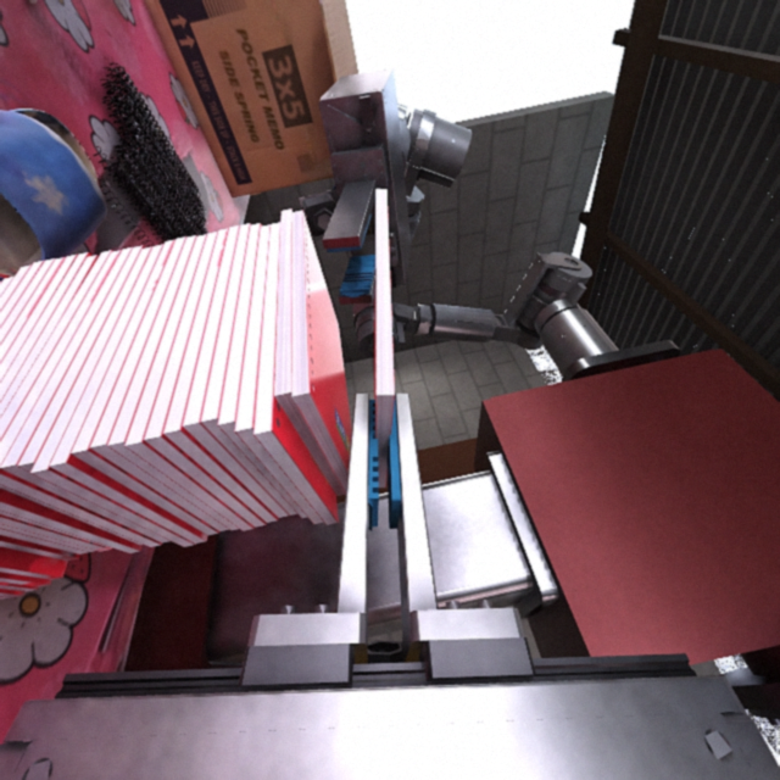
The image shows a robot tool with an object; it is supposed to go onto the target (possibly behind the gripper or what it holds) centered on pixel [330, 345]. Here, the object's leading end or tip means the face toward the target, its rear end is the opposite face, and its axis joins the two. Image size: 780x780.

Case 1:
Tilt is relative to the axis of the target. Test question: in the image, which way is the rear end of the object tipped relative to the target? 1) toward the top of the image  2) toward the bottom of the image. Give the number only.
2

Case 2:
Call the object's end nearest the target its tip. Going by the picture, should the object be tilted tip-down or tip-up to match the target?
tip-down
